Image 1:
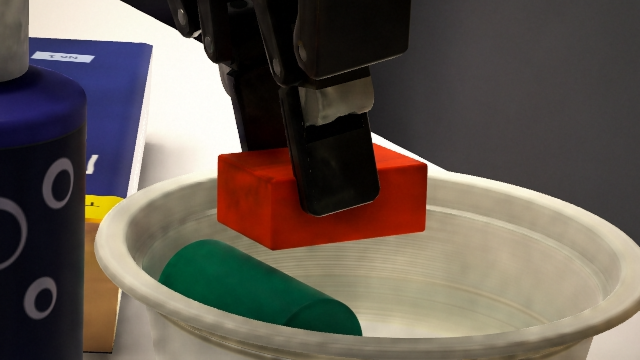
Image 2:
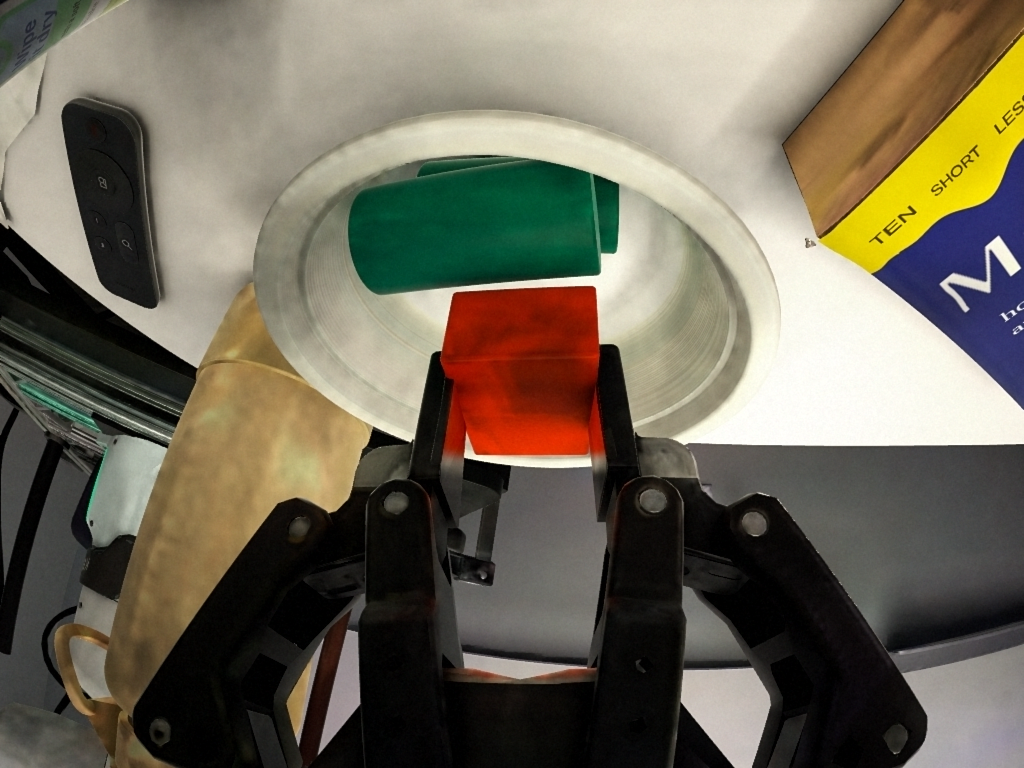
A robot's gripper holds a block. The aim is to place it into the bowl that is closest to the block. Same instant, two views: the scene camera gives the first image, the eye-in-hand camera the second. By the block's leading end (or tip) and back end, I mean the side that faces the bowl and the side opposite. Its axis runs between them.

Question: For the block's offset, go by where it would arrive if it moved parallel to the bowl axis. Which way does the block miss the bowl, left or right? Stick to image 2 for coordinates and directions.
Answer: right

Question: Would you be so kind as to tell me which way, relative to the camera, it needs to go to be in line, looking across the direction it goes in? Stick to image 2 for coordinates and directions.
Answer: Away from the camera

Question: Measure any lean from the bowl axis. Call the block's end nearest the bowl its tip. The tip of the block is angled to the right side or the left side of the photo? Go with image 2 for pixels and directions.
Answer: It is angled to the left side.
